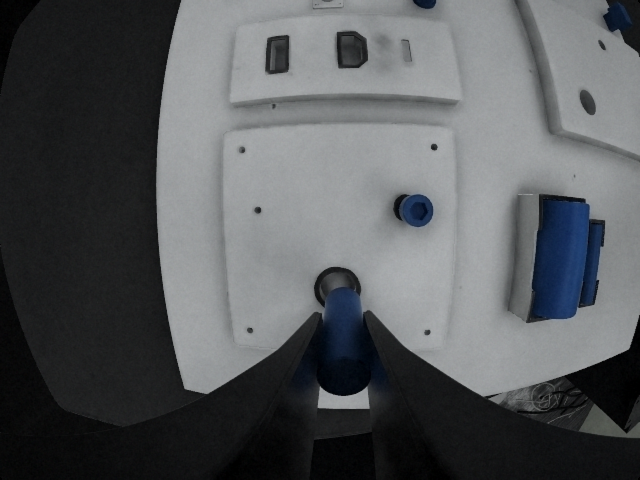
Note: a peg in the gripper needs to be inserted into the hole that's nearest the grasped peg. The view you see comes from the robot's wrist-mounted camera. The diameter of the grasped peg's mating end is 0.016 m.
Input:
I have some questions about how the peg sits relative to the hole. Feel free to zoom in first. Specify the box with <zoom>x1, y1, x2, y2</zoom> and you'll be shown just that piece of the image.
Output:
<zoom>250, 230, 400, 380</zoom>
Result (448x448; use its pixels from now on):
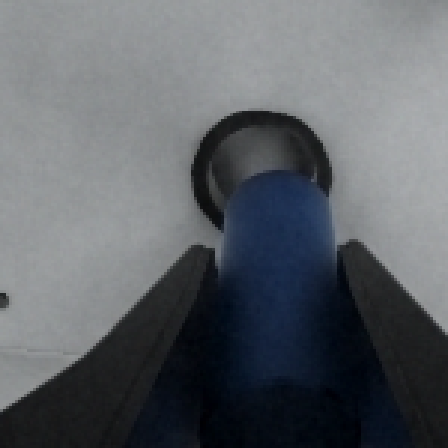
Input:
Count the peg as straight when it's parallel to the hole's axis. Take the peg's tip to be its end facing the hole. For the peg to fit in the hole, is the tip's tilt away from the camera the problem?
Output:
No
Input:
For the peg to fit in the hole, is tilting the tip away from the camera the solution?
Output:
Yes
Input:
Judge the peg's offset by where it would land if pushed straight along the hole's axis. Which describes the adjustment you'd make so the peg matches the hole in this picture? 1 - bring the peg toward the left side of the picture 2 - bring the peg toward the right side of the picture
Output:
1
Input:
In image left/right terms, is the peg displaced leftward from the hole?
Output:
No
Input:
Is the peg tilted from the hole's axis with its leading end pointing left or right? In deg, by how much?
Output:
0 degrees
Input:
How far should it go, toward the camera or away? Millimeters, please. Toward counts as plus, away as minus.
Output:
+4 mm
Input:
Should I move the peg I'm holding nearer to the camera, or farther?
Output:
I should move it nearer.
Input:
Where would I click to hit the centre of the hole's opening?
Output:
(261, 178)
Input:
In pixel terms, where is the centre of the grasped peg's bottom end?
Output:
(278, 217)
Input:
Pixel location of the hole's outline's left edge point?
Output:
(206, 176)
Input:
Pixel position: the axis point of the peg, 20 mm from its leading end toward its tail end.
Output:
(277, 286)
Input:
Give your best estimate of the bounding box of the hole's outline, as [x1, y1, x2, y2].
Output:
[207, 125, 316, 229]
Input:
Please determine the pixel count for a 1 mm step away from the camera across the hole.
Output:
6.1
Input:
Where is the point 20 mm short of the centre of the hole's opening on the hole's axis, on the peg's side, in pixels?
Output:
(258, 223)
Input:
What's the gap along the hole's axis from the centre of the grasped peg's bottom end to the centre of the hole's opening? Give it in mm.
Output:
7 mm
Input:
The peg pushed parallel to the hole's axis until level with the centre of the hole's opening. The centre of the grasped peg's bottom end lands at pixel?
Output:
(278, 203)
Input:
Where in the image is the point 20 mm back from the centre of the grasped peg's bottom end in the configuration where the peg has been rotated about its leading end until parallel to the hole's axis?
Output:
(277, 271)
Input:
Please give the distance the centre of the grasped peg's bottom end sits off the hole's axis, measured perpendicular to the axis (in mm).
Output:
5
